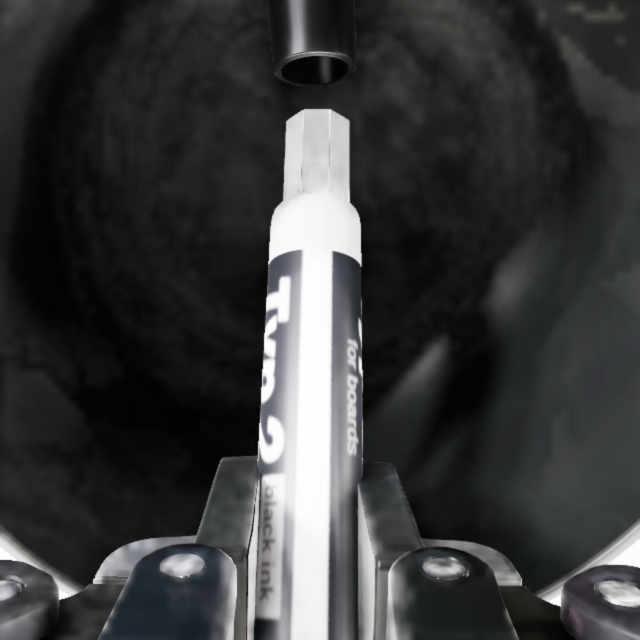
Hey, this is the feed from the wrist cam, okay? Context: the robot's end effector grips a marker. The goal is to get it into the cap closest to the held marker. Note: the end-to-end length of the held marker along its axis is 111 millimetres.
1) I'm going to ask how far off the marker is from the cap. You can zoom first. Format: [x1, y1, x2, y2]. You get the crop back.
[140, 0, 490, 350]
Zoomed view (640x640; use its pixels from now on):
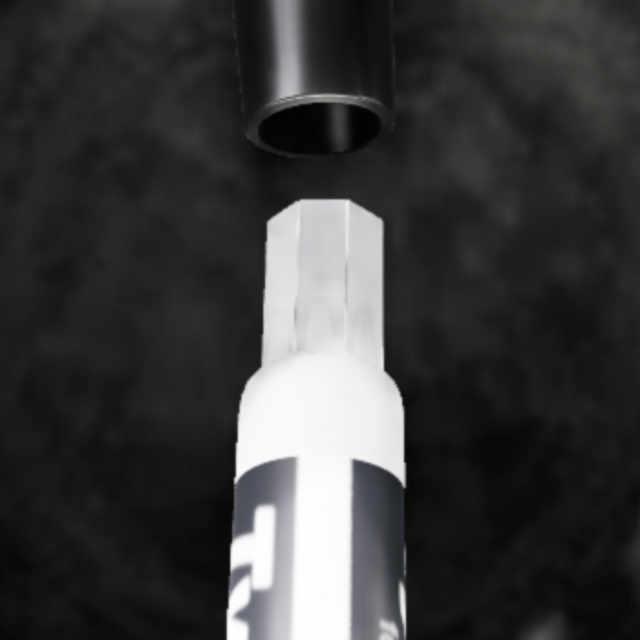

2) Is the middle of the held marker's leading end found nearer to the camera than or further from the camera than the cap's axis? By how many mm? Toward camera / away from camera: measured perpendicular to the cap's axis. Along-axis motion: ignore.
further, 3.1 mm

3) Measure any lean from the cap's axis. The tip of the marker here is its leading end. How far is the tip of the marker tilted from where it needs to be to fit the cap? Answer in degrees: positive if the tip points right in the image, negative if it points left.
+4°

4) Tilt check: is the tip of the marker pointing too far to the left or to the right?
right

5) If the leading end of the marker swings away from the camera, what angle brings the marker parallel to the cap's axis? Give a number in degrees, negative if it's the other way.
-16
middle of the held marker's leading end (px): (325, 234)
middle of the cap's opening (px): (319, 129)
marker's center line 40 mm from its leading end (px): (318, 581)
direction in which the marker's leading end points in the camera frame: [0.02, -0.94, 0.34]
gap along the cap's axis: 10.4 mm
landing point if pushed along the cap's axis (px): (320, 141)
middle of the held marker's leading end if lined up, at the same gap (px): (325, 224)
